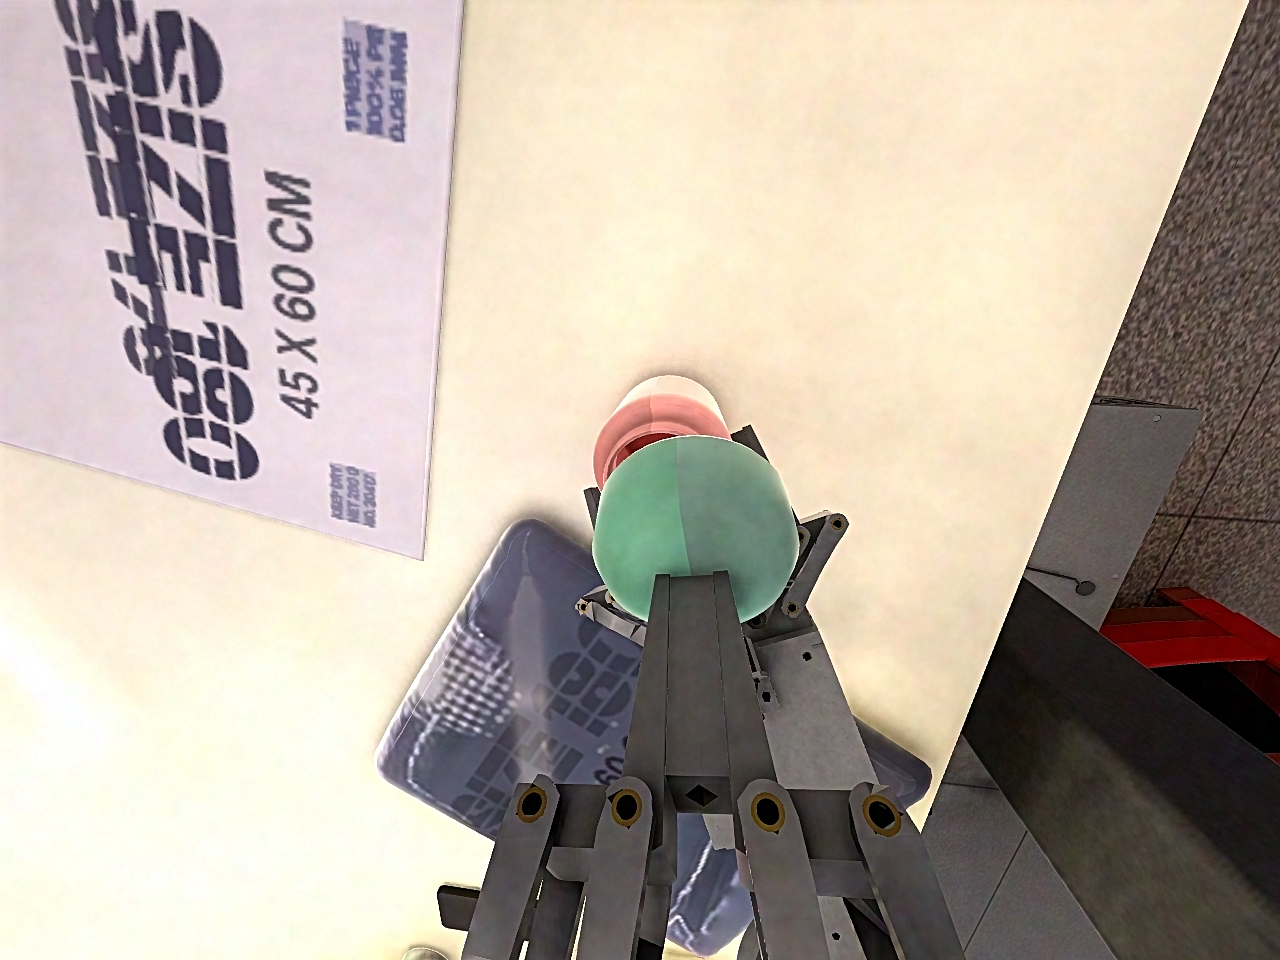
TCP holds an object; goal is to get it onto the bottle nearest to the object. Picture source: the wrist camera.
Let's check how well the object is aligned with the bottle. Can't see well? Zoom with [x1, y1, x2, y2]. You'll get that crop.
[540, 360, 810, 630]
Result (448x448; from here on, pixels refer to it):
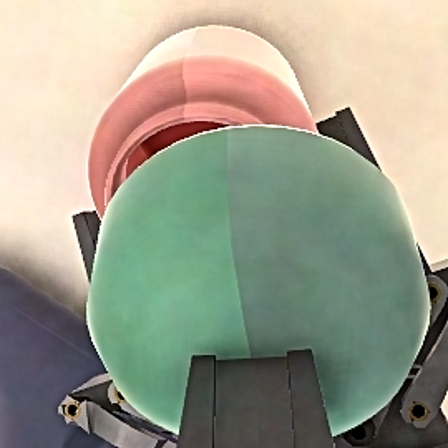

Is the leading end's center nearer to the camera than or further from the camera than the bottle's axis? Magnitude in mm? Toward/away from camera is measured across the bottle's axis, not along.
nearer, 1.9 mm

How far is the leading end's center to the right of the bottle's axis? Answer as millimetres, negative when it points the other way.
+14.3

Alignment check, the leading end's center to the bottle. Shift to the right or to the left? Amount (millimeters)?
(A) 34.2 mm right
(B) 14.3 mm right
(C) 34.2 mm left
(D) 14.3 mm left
D

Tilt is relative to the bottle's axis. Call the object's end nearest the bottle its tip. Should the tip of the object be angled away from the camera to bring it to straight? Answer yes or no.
yes

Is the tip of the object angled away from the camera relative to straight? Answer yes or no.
no

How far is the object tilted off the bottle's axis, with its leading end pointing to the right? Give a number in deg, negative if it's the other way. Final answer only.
-1
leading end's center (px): (251, 249)
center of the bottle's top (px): (200, 200)
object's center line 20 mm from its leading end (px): (253, 307)
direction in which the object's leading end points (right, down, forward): [0.08, -0.57, 0.82]
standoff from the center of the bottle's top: 38.0 mm
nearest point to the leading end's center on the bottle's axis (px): (192, 253)
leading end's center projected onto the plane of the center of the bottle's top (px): (248, 197)
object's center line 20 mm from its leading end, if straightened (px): (252, 286)
